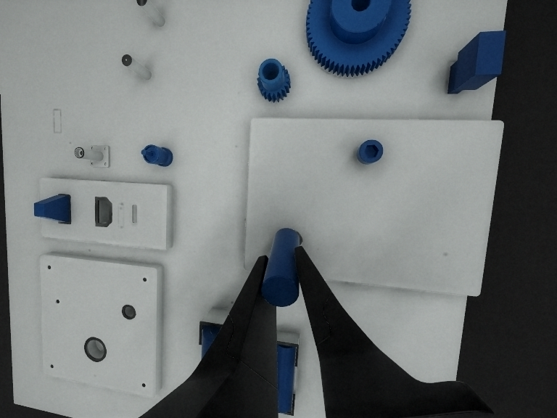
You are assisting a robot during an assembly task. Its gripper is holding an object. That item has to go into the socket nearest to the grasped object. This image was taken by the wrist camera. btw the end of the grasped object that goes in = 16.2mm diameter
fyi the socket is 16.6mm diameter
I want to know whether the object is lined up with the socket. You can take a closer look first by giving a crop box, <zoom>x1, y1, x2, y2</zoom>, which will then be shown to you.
<zoom>220, 180, 320, 280</zoom>
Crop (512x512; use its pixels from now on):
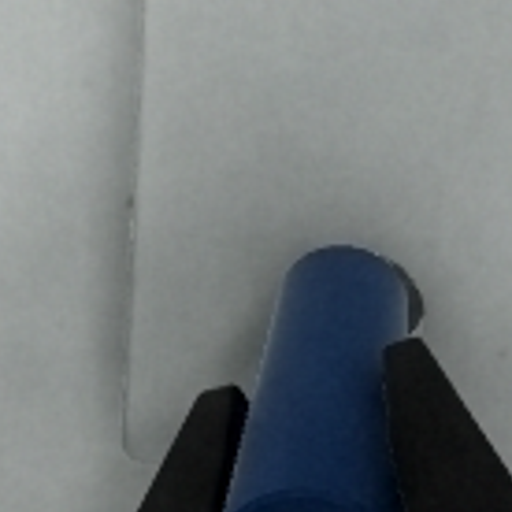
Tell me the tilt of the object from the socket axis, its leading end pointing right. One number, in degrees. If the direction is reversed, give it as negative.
-3
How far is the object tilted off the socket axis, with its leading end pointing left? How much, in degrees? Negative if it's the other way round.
3
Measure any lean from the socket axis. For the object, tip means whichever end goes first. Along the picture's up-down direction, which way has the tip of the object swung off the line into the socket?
Upward
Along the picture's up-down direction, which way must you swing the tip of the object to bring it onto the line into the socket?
Downward
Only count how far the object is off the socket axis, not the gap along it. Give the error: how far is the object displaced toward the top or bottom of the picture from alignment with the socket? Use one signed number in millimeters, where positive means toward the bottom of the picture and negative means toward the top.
-3.3 mm
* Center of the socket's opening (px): (360, 314)
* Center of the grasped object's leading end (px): (342, 302)
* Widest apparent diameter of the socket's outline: 128 px
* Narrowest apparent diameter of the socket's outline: 122 px
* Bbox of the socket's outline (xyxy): [298, 252, 423, 376]
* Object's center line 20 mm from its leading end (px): (331, 385)
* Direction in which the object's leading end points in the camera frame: [0.10, -0.31, 0.94]
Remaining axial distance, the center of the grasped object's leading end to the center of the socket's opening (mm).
Can't tell exactly when looking along the axis: probably 0 to 15 mm. A look from the side would settle it.
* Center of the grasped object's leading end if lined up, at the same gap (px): (354, 328)
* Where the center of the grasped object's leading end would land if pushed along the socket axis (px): (349, 290)
